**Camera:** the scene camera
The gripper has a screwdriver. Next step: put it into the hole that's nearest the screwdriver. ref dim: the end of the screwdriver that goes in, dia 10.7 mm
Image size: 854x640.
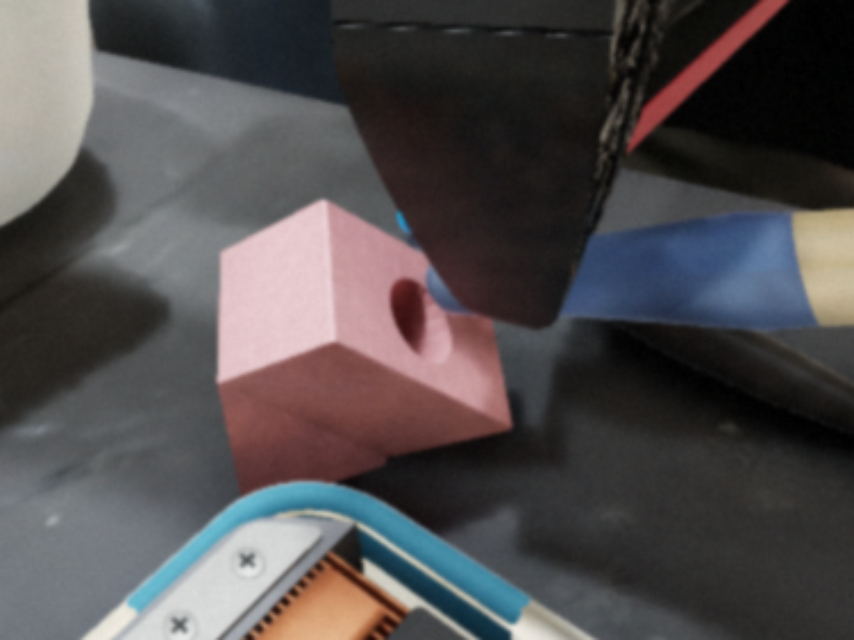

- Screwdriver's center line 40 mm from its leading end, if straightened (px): [709, 175]
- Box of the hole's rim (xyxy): [389, 278, 451, 363]
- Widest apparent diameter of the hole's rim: 93 px
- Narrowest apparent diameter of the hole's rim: 47 px
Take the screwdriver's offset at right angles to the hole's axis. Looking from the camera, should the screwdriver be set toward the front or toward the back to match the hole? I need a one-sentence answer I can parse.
It should be set toward the front.
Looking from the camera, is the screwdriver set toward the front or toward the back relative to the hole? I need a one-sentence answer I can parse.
It is set toward the back.
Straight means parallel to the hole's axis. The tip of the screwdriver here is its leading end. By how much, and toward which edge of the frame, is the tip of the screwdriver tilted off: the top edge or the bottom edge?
17.6° toward the top edge
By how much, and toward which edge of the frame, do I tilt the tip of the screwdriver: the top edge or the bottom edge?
17.6° toward the bottom edge
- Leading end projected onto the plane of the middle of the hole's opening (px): [422, 286]
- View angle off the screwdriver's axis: 66.8°
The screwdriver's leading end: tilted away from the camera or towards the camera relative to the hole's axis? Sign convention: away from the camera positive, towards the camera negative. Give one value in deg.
-6.5
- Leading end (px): [431, 283]
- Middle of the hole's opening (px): [421, 319]
